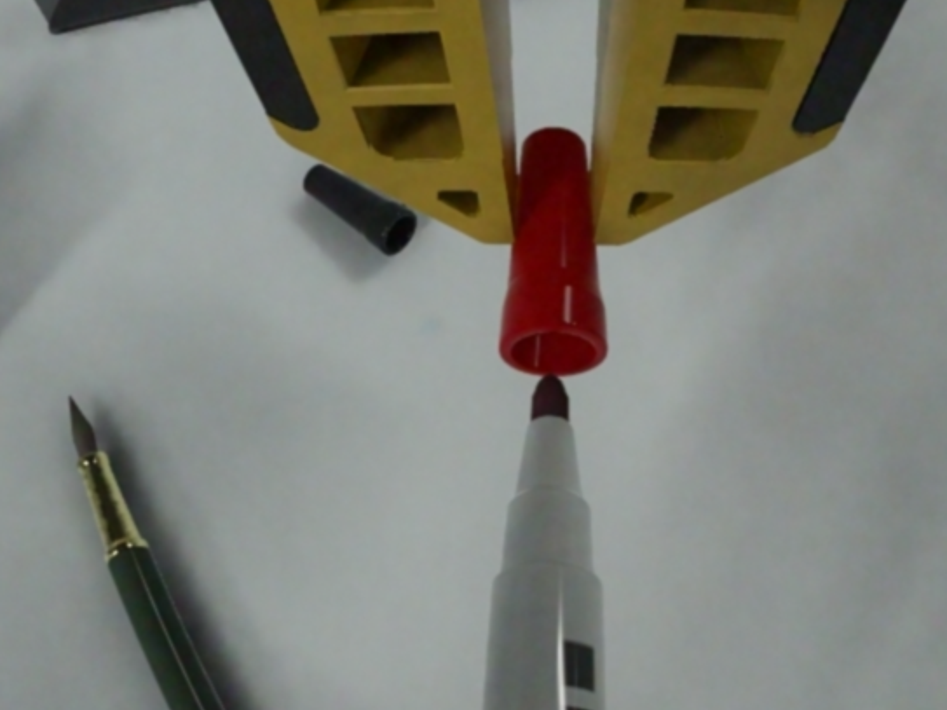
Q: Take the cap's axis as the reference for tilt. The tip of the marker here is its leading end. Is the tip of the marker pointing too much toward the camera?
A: No
